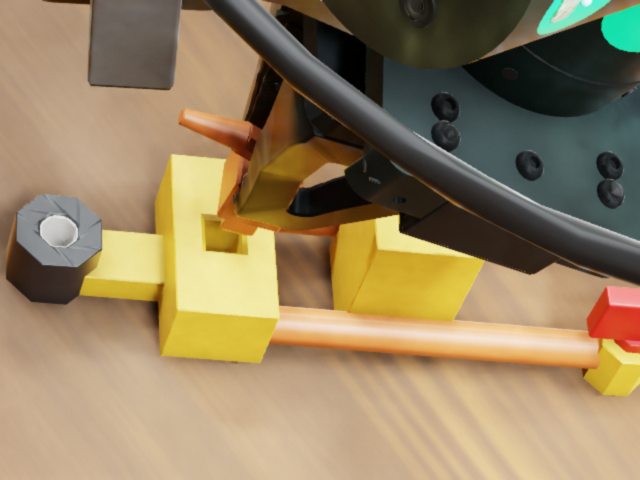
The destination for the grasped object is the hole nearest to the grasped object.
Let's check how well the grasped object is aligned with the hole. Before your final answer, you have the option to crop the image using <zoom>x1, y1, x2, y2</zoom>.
<zoom>150, 160, 270, 280</zoom>
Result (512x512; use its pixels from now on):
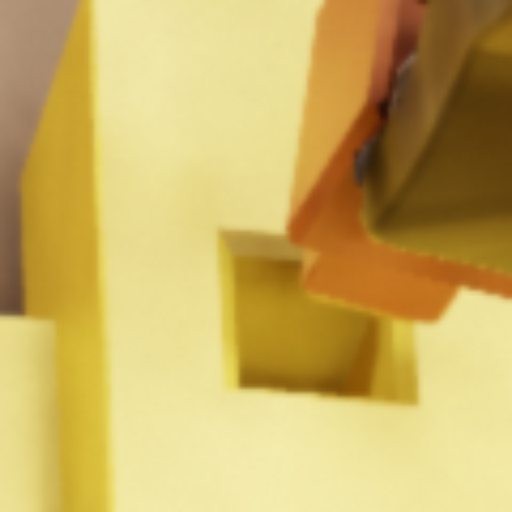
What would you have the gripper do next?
Swing the grasped object's upper end 6 degrees to the left and 7 degrees further from the camera, pivoting on its leading end. Roll it 8 degrees anticlockwise, as seen from its upper end. Shift the grasped object 1 mm to the left and 1 mm nearer to the camera. Then slide it straight in.
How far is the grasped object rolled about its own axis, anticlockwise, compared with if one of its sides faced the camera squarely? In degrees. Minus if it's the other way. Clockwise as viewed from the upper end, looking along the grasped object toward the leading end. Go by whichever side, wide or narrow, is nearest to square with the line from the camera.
22
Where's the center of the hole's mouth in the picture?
(317, 317)
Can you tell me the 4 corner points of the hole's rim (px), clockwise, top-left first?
(227, 237), (399, 253), (408, 398), (234, 383)
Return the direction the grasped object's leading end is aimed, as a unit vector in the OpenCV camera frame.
[-0.31, 0.43, 0.85]
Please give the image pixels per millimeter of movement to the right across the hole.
18.4
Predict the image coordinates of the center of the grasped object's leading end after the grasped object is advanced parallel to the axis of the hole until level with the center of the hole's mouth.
(347, 308)
